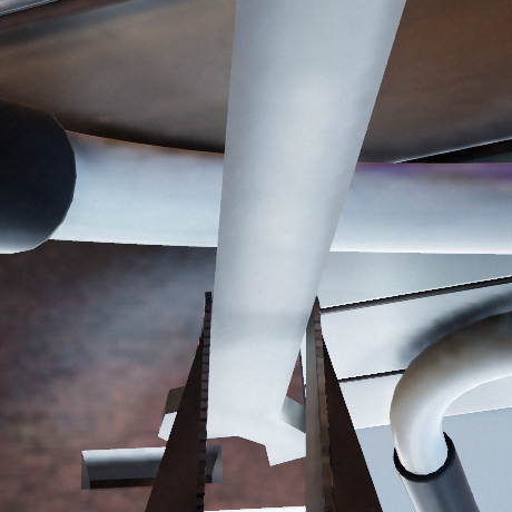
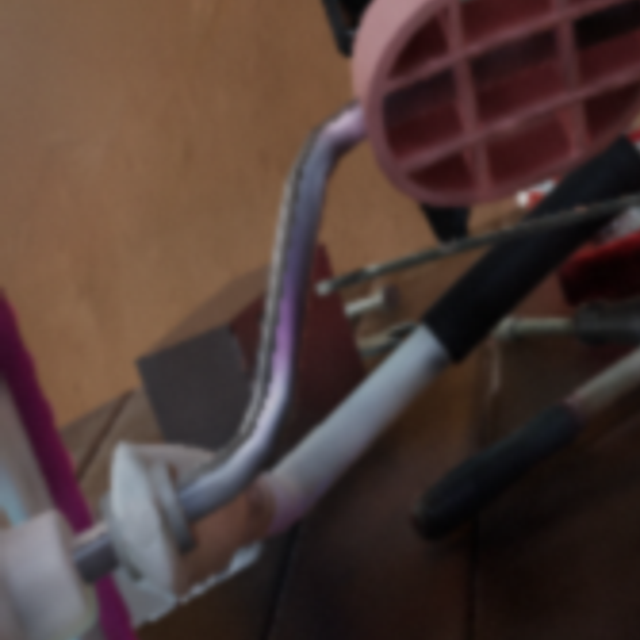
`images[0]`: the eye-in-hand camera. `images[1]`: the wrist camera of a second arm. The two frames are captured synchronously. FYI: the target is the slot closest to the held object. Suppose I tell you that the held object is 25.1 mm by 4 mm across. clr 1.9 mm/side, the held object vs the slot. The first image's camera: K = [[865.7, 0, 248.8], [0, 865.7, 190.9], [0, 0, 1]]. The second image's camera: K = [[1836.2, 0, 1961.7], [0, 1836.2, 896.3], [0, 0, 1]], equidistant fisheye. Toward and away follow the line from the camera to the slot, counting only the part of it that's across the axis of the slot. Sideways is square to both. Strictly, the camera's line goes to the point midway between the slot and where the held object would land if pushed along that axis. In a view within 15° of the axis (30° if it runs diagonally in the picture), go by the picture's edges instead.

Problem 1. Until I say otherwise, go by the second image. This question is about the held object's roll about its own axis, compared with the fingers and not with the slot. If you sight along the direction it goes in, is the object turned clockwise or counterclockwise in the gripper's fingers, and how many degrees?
Clockwise, 6 degrees
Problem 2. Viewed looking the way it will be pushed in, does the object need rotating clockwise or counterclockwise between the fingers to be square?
counterclockwise
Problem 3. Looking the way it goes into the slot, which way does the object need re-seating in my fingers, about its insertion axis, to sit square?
Counterclockwise
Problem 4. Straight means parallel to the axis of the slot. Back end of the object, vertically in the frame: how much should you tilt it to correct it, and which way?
3°, up
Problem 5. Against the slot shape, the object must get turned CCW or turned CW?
CCW
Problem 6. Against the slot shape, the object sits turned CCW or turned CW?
CW
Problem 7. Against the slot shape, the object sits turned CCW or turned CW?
CW
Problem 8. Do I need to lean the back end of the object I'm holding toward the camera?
Yes.
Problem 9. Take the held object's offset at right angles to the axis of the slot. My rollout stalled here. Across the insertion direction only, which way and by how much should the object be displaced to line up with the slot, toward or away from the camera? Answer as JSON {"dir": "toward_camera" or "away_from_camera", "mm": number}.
{"dir": "away_from_camera", "mm": 14}
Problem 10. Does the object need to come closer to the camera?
No.
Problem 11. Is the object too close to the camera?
Yes.
